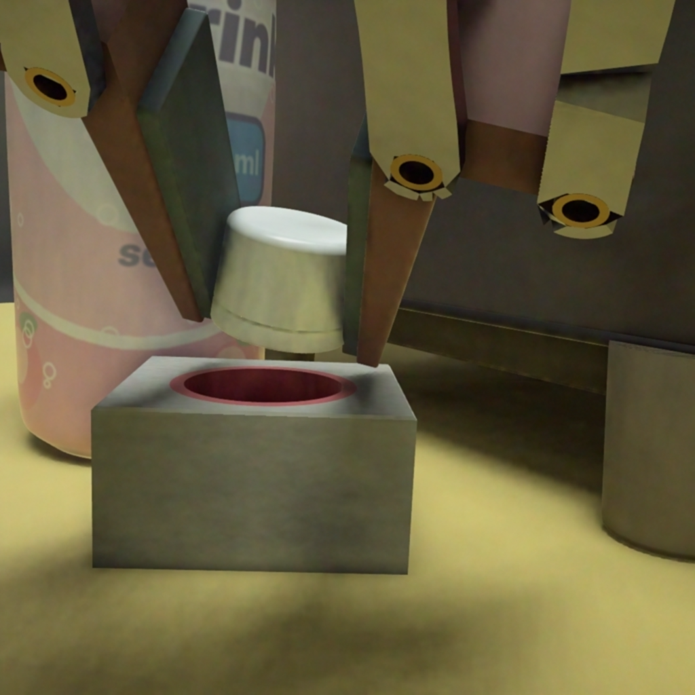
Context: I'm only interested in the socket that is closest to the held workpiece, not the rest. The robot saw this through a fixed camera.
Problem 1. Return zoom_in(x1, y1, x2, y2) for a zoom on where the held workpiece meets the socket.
zoom_in(150, 130, 480, 460)
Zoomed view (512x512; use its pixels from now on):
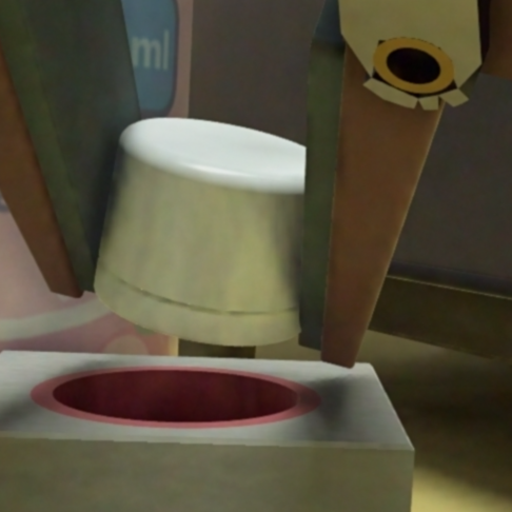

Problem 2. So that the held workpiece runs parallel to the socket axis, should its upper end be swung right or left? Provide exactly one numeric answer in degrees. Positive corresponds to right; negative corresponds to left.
-8

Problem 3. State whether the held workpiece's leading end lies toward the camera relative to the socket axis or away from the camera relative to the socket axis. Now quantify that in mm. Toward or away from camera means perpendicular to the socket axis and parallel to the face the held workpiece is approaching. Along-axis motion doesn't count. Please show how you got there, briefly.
Lower end at x=201, y=303, socket at x=177, y=393
Gap along the axis ≈ 11.6 mm
Pushed straight in, it lands at x=198, y=395
Its miss has a component of 1.1 px toward the camera
Scale that way ≈ 1.71 px/mm
Offset = 1.1 / 1.71 = 0.6 mm
=> 0.6 mm toward

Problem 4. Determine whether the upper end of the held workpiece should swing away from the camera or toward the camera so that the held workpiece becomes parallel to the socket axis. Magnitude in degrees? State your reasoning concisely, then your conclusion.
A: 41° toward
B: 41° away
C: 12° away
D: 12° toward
If it were straight, the held workpiece would be seen about 82° from end-on
It's seen about 70° from end-on
Its upper end leans 82 - 70 = 12° toward the camera, so its lower end points away from the camera
=> C
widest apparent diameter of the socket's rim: 248 px
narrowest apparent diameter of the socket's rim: 53 px
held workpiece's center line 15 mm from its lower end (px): x=222, y=186
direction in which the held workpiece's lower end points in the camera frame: [-0.20, 0.91, 0.35]
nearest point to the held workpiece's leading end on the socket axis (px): x=180, y=301
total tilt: 15°
